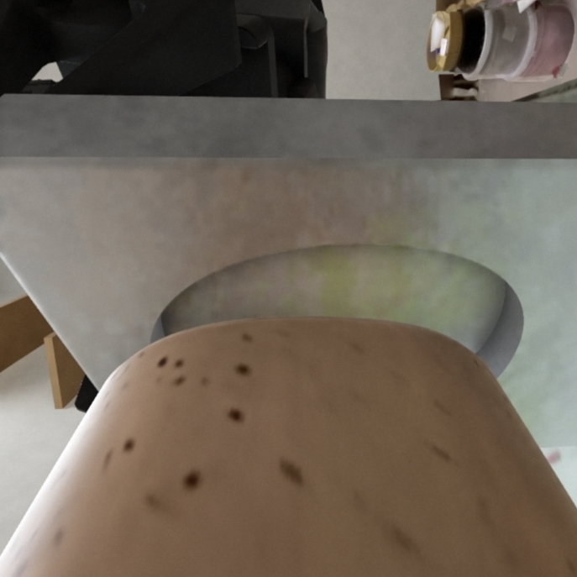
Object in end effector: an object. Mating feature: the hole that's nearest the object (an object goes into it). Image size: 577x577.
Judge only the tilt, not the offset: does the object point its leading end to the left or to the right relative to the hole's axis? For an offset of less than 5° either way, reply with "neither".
neither

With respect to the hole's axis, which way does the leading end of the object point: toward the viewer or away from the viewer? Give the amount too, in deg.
Away, 1.7°

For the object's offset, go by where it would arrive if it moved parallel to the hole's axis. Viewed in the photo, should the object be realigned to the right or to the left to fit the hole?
Right

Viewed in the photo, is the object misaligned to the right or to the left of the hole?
Left

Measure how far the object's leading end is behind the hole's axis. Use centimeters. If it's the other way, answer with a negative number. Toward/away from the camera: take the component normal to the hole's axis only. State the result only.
-0.40

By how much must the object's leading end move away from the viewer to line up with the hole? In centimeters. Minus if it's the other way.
0.40

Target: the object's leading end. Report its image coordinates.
[303, 422]

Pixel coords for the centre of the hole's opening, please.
[338, 373]

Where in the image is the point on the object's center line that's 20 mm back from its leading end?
[305, 537]

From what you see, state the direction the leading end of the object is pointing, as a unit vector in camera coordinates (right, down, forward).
[-0.05, -0.68, 0.73]

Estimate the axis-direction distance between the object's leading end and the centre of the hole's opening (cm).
1.30 cm

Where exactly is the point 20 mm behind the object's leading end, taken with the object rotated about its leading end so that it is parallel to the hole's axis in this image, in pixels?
[307, 537]

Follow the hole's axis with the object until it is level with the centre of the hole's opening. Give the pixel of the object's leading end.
[302, 367]
